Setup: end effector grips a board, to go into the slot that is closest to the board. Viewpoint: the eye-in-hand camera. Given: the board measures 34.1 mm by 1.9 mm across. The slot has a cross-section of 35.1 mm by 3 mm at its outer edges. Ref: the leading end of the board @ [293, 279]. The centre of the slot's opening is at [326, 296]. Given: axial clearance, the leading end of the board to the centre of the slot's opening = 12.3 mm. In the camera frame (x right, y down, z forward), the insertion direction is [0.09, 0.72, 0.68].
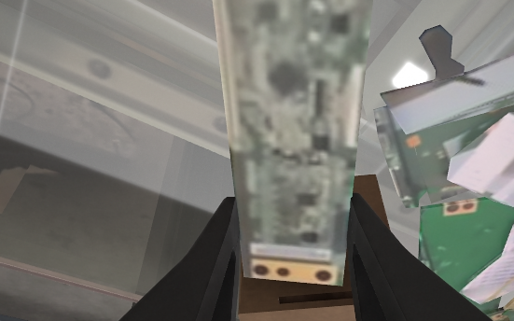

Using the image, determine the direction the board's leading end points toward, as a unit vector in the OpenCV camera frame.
[0.01, 0.77, 0.64]

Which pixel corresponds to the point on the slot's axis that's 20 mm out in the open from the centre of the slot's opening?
[324, 263]

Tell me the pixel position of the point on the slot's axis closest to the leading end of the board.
[325, 277]

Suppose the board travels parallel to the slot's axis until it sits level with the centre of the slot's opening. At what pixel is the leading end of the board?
[295, 298]

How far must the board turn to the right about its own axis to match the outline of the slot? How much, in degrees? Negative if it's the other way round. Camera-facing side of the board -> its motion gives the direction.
9

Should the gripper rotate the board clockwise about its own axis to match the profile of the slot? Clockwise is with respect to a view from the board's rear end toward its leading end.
No

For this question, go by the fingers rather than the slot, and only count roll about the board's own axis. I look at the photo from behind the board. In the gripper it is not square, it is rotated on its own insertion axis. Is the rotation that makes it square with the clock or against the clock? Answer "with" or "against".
against

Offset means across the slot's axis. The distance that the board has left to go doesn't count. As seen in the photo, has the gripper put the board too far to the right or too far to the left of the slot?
It has put it too far to the left.

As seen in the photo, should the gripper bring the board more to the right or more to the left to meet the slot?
It should bring it more to the right.

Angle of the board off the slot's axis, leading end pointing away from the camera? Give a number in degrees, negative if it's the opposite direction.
-4

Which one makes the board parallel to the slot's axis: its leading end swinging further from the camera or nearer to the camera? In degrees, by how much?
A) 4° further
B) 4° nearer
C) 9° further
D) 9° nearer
A

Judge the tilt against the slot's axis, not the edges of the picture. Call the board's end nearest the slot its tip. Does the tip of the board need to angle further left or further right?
Further right
